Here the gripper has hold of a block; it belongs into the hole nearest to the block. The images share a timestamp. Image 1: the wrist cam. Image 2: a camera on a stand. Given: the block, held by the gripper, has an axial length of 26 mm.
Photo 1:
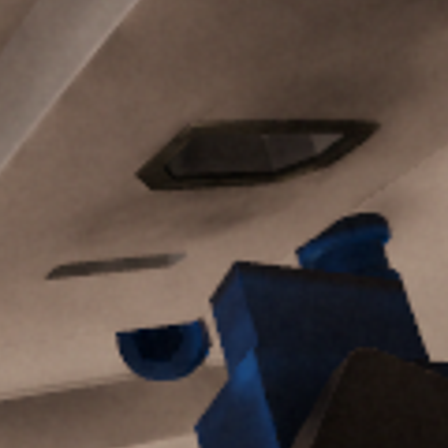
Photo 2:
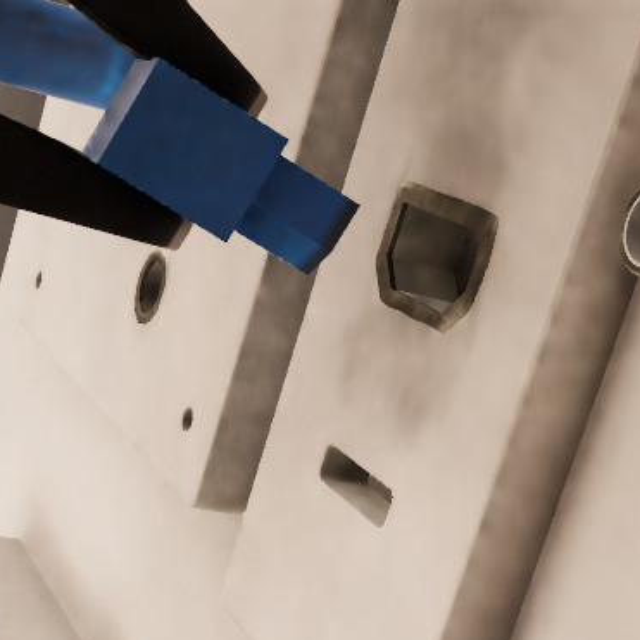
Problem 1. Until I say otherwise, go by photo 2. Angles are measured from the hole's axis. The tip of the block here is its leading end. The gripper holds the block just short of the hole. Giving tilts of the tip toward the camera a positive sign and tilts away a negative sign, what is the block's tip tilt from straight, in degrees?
+12°
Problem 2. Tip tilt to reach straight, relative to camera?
12° away from the camera.
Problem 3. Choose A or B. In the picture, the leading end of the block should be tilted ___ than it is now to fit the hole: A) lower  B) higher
B
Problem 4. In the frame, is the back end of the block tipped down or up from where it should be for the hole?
up
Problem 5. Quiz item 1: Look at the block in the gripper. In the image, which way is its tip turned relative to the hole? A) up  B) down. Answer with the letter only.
B
